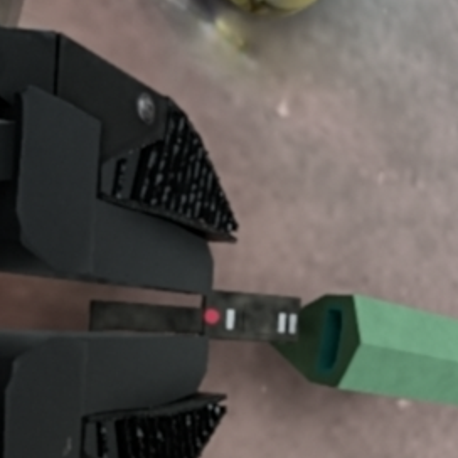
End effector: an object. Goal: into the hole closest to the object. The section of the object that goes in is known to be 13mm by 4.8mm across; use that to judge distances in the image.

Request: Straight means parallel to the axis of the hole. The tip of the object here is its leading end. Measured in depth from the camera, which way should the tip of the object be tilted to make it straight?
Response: Away from the camera

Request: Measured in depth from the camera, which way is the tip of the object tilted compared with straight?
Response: Toward the camera

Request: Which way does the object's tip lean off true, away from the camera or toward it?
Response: Toward

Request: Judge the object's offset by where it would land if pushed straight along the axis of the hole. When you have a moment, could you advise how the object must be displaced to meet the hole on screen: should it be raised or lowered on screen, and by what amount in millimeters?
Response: Lowered, 3 mm

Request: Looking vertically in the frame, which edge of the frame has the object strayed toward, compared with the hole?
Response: The top edge

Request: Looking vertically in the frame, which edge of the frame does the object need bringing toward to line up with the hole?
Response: The bottom edge

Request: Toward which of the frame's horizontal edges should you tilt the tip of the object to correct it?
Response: Toward the bottom edge

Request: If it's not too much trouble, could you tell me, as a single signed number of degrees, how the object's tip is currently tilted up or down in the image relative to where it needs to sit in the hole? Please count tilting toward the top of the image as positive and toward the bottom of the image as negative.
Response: +7°

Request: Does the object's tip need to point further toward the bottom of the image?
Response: Yes

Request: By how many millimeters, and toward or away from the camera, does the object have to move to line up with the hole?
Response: 11 mm toward the camera.

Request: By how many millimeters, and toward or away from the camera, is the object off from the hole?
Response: 11 mm away from the camera.
